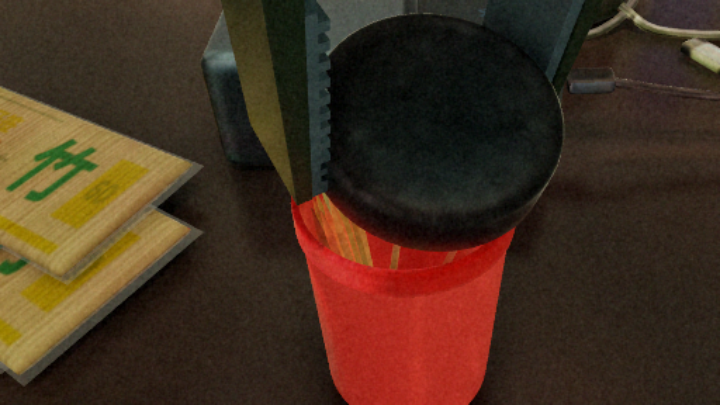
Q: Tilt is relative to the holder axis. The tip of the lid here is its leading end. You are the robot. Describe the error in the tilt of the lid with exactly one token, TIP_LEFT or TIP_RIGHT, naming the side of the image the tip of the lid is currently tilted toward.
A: TIP_LEFT
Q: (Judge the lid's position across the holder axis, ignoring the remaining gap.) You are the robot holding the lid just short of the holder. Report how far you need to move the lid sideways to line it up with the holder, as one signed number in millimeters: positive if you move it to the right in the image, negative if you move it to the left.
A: -5.6 mm
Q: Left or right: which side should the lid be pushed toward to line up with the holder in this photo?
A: left
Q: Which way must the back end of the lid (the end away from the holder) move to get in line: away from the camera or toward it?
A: Away from the camera
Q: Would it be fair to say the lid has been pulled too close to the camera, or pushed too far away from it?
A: pushed
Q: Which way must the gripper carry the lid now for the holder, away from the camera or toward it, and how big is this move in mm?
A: Toward the camera, 4.4 mm.
